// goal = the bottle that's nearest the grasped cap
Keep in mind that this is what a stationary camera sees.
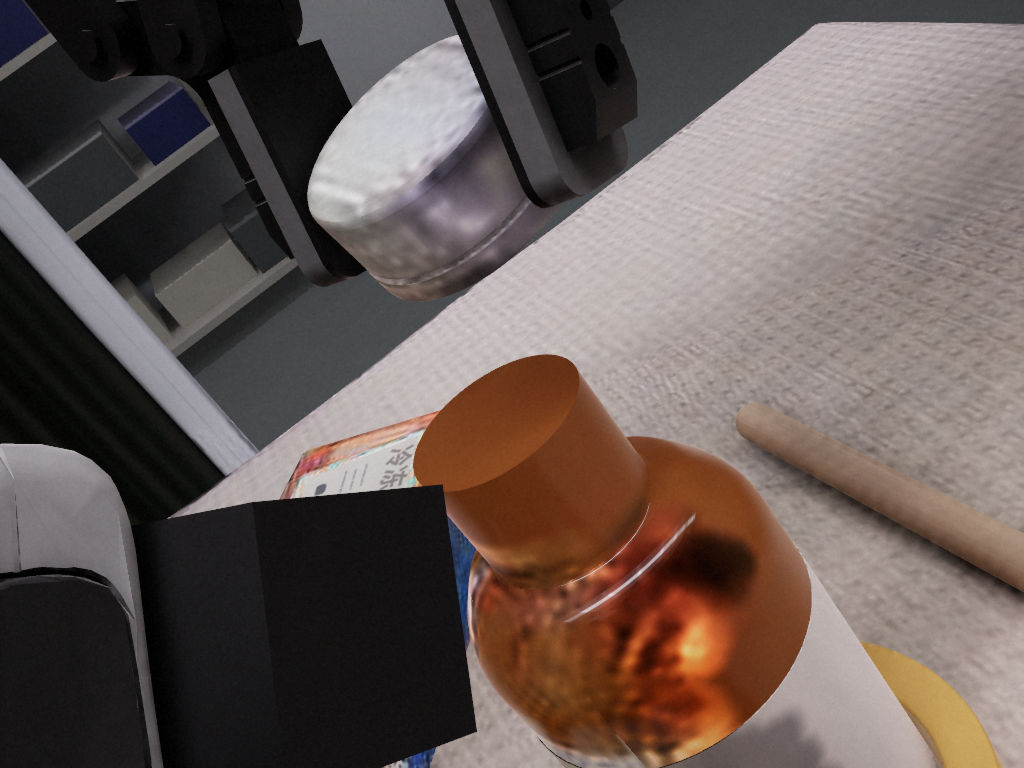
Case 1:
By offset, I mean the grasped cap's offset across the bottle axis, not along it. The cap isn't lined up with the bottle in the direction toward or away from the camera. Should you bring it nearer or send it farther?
Nearer
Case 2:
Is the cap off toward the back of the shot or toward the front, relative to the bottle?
Toward the back
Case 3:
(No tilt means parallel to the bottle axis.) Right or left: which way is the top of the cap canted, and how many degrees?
Left, 8 degrees
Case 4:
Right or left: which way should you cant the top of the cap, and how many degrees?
Right, 8 degrees
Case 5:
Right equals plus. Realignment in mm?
-18 mm
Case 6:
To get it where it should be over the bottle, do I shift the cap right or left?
left
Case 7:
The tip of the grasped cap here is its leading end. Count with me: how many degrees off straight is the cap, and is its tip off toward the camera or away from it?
9 degrees, away from the camera.
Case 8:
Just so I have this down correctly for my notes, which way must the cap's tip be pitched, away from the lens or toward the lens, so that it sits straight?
Toward
